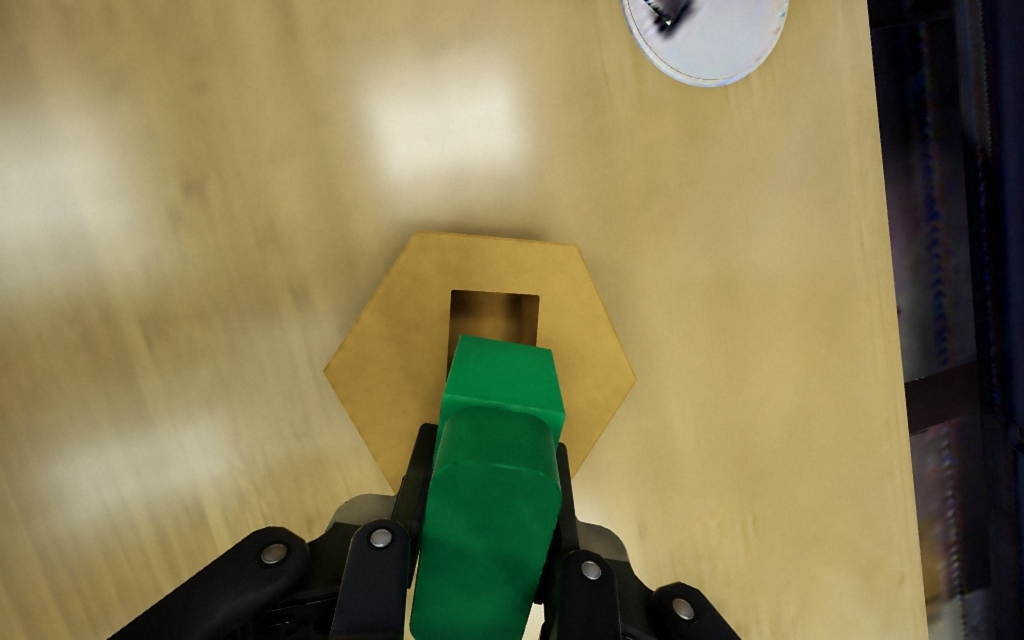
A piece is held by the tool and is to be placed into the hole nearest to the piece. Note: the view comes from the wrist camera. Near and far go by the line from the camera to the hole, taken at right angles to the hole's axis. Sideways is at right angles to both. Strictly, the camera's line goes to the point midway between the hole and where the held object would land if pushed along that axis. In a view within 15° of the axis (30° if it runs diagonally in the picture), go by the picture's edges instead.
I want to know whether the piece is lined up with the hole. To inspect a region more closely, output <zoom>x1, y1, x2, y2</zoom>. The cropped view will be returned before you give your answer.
<zoom>340, 200, 750, 610</zoom>
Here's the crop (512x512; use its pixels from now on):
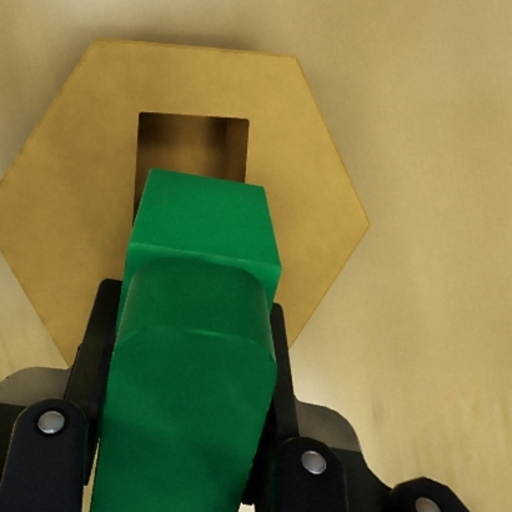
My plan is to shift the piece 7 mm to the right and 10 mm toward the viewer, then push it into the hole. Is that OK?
No. Tilt the piece's back end 15 degrees to the right and 10 degrees toward the viewer, pivoting on its leading end. Turn it 5 degrees anticlockwise, as seen from its back end. Then make that move, and push it straight in.
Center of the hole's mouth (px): x=188, y=220
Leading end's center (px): x=188, y=275
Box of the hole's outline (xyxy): [127, 111, 249, 321]
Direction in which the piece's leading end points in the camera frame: [0.00, -0.36, 0.93]
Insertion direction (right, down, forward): [-0.18, -0.10, 0.98]
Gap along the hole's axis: 18 mm
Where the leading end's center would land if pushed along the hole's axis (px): x=181, y=256
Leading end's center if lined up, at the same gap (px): x=196, y=235
